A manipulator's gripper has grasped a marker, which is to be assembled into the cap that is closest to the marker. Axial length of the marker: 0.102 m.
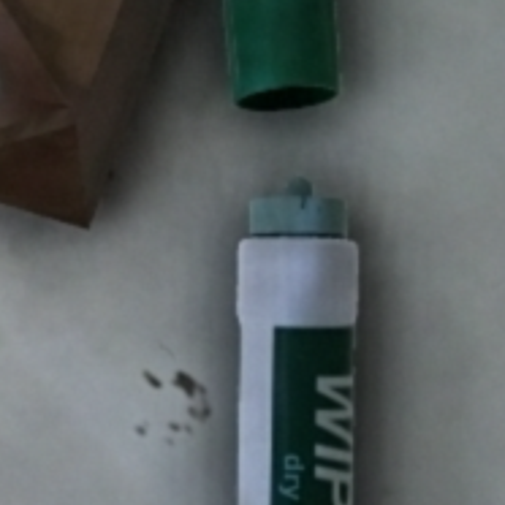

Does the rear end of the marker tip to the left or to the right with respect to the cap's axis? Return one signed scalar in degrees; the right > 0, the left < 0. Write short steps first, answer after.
Leading end at [299, 176]
30 mm back along its center line: [296, 382]
If it were straight, that would be at [321, 382]
The difference has a component of 24.6 px to the left
At about 6.94 px/mm, that's 24.6 / 6.94 = 3.5 mm
Its rear end leans asin(3.5 / 30) = 7° that way, so its leading end points to the right
Answer: -7
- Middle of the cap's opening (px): [286, 99]
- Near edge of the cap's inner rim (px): [284, 87]
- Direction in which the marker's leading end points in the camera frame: [0.02, -1.00, 0.05]
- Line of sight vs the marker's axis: 83°
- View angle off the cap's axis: 77°
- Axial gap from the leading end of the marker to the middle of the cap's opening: 11.9 mm
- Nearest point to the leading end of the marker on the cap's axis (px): [294, 178]
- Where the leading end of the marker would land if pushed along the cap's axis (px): [291, 95]
